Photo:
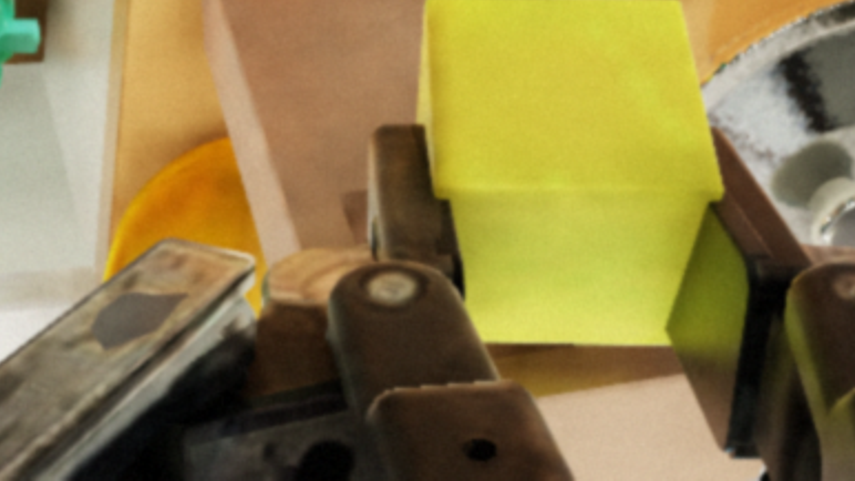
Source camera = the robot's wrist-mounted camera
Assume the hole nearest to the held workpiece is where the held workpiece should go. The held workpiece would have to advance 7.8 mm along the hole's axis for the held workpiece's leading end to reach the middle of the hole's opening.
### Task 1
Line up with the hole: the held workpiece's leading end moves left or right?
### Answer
Left
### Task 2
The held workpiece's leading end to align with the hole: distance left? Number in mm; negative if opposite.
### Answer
+5.0
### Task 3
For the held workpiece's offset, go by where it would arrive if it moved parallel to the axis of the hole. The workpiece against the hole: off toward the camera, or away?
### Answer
toward the camera
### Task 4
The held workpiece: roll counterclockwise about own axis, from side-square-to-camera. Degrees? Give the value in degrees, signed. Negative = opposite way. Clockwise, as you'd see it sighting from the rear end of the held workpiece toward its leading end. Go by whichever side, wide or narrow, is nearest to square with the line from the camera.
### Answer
+13
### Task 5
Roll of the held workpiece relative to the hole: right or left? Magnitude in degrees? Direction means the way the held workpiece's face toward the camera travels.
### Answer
Left, 14°
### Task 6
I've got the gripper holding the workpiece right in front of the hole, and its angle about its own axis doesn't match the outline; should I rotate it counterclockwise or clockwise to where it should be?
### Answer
Rotate it 14° counterclockwise.
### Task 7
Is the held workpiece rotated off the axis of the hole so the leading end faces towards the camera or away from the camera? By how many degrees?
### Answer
Away, 11°
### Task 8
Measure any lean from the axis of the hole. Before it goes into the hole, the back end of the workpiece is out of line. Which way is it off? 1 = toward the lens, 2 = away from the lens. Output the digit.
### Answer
1
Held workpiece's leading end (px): (535, 246)
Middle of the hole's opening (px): (493, 258)
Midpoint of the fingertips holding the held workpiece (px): (540, 190)
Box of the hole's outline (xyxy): [336, 161, 669, 373]
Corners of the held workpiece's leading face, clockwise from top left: (413, 155), (639, 158), (673, 348), (419, 343)
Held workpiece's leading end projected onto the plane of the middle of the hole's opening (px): (528, 291)
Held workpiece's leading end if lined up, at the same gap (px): (499, 213)
